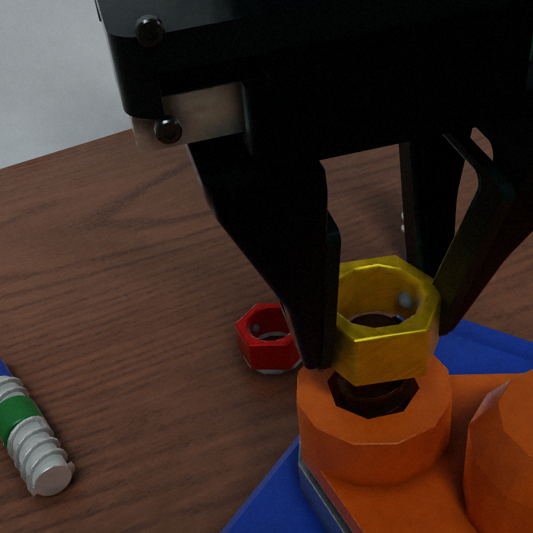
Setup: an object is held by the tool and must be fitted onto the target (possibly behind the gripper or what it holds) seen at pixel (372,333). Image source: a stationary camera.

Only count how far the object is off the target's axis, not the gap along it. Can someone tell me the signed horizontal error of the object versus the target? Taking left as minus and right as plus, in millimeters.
+0.8 mm
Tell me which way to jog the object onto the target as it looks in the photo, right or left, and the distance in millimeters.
Left, 0.8 millimeters
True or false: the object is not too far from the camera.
True
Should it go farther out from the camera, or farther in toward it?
Farther out from the camera, 5.3 mm.
